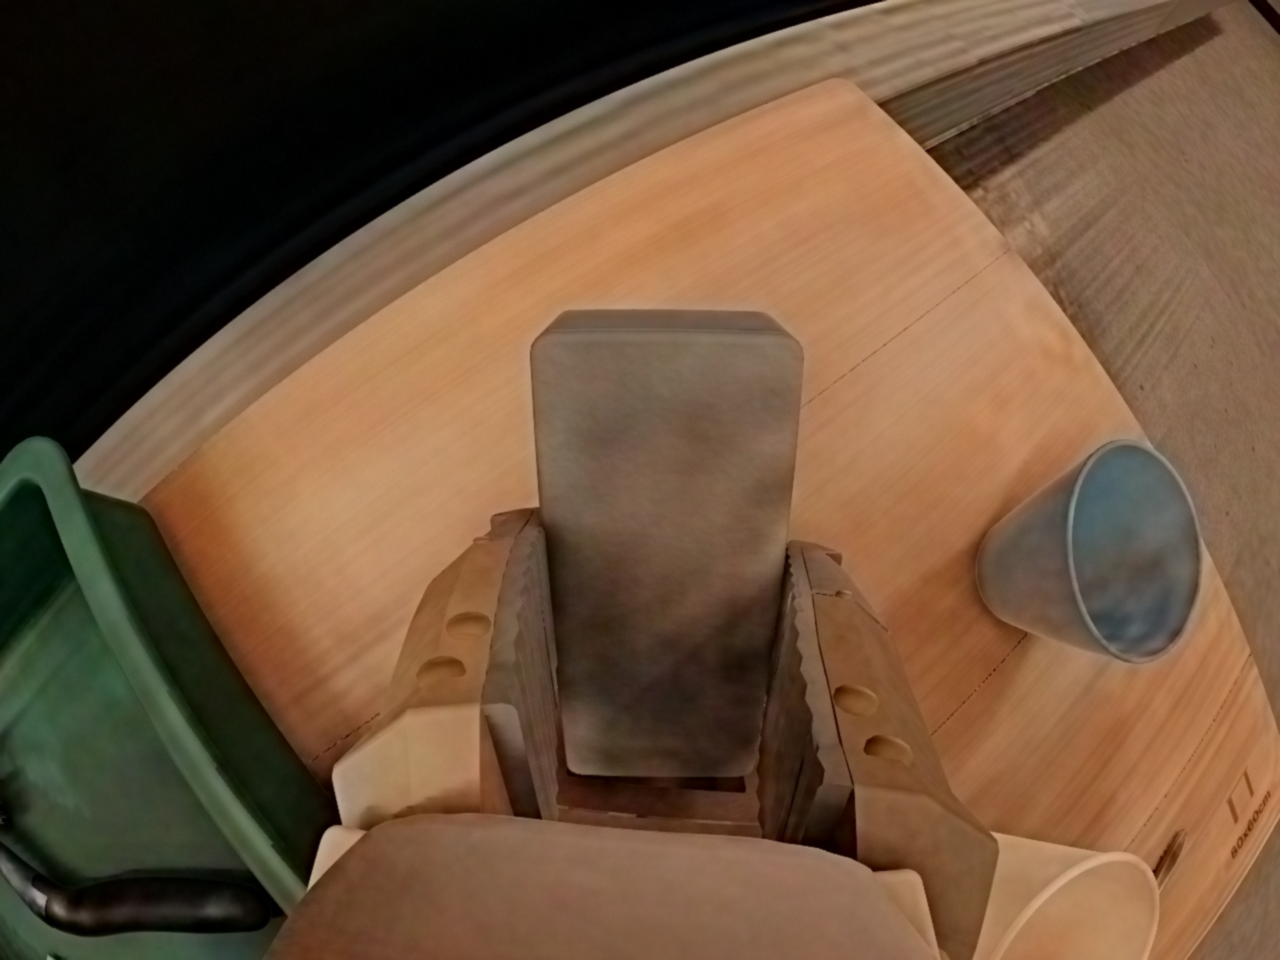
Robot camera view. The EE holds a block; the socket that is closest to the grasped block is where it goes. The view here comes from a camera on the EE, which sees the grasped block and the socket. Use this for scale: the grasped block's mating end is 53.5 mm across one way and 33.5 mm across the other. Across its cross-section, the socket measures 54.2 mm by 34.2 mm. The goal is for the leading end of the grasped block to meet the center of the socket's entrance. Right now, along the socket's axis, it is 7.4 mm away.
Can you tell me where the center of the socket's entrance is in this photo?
(656, 748)
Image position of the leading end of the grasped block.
(660, 737)
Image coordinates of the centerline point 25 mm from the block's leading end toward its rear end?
(662, 678)
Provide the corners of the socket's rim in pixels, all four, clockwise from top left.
(575, 705), (733, 722), (747, 793), (565, 775)
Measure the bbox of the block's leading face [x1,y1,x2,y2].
[570, 698, 749, 778]
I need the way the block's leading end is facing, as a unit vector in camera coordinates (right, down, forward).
[0.00, 0.92, 0.40]
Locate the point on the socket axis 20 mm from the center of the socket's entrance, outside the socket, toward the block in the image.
(667, 700)
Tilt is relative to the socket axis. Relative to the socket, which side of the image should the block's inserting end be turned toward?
Left
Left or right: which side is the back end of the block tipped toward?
Left
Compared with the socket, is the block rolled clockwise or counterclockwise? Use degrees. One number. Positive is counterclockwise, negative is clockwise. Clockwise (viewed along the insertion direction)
-1
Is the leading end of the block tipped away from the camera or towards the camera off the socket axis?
away
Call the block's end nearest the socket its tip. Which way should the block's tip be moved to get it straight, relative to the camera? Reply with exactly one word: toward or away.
toward
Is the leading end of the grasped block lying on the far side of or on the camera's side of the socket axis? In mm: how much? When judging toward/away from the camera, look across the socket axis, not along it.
3.1 mm to the camera's side
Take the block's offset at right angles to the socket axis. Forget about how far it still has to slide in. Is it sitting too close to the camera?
Yes
